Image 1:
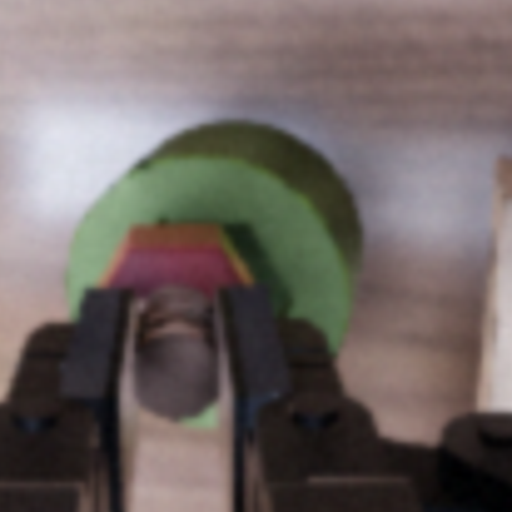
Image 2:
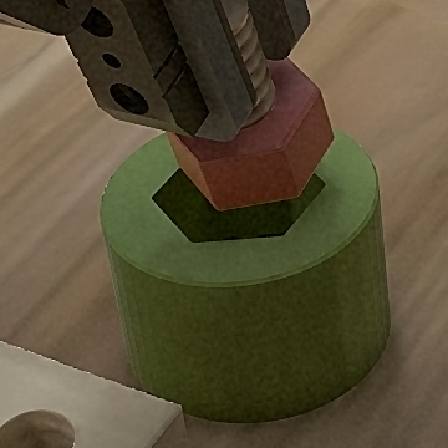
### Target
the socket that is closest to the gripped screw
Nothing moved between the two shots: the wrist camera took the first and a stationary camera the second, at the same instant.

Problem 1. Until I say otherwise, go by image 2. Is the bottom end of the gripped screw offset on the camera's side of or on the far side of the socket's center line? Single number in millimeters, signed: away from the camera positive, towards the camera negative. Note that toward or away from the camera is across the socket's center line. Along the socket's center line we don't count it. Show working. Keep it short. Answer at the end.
Image 2: leading end at x=257, y=153, socket at x=238, y=191
Image 1: leading end at x=176, y=294, socket at x=204, y=298
Let g be the gap along the axis, d the offset away from image 2's camera, and s the offset to the right in image 2
s ≈ 3.9 mm
In image 2 it looks 5.6 mm out along the axis: 0.79 g + 0.61 d - 0.01 s = 5.6
In image 1 it looks 1.8 mm out along the axis: 0.38 g + 0.84 d - 0.38 s = 1.8
Solving: g = 6.3 mm, d = 1.0 mm
So: 1.0

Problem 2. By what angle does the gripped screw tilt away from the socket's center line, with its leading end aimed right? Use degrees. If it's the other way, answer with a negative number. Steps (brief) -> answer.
Leading end at x=257, y=153
10 mm back along its center line: x=242, y=112
If it were straight, that would be at x=250, y=103
The difference has a component of 8.9 px left
At about 6.3 px/mm, that's 8.9 / 6.3 = 1.4 mm
Its back end leans asin(1.4 / 10) = 8° that way, so its leading end points right
So: 8

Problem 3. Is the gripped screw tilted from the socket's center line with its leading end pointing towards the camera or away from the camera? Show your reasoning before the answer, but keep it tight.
If it were straight, the gripped screw would be seen about 54° from end-on
It's seen about 44° from end-on
Its back end leans 54 - 44 = 10° towards the camera, so its leading end points away from the camera
So: Away

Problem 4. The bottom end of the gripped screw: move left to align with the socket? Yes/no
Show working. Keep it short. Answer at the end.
Leading end at x=257, y=153, socket at x=238, y=191
Gap along the axis ≈ 6.2 mm
Pushed straight in, it lands at x=261, y=184
Its miss has a component of 23.5 px right
Scale that way ≈ 6.1 px/mm
Offset = 23.5 / 6.1 = 3.9 mm
So: Yes
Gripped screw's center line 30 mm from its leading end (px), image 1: x=176, y=372
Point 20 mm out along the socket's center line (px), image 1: x=175, y=343
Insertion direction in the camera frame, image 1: [0.20, -0.22, 0.95]
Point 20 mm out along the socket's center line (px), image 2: x=223, y=90
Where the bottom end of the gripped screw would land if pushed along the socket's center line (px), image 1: x=184, y=281
